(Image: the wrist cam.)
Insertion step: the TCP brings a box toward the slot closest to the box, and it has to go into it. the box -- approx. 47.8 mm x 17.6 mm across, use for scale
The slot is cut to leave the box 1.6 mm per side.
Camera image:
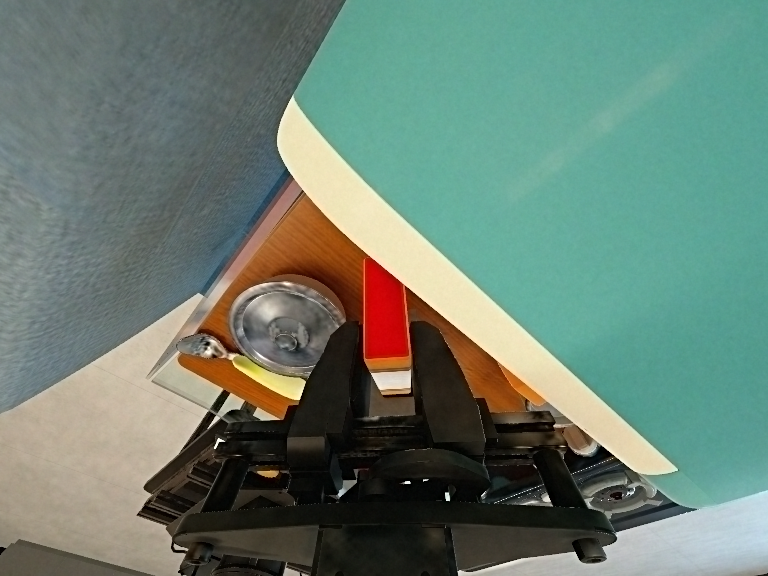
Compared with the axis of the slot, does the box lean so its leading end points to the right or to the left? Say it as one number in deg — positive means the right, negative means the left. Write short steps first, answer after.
Leading end at (393, 355)
50 mm back along its center line: (388, 323)
If it were straight, that would be at (388, 324)
The difference has a component of 0.4 px to the right
At about 2.08 px/mm, that's 0.4 / 2.08 = 0.2 mm
Its back end leans asin(0.2 / 50) = 0° that way
Answer: 0
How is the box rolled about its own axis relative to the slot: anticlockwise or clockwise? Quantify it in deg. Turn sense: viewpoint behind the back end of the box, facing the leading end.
1 degree anticlockwise
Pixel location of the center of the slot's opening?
(397, 357)
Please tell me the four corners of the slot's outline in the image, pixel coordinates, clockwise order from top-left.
(381, 323), (409, 322), (415, 396), (382, 397)
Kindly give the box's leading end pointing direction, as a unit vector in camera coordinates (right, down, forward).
[0.08, 0.52, 0.85]
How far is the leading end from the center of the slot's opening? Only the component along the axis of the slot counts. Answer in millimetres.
12.3 mm
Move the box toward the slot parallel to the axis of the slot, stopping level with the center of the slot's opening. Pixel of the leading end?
(394, 360)
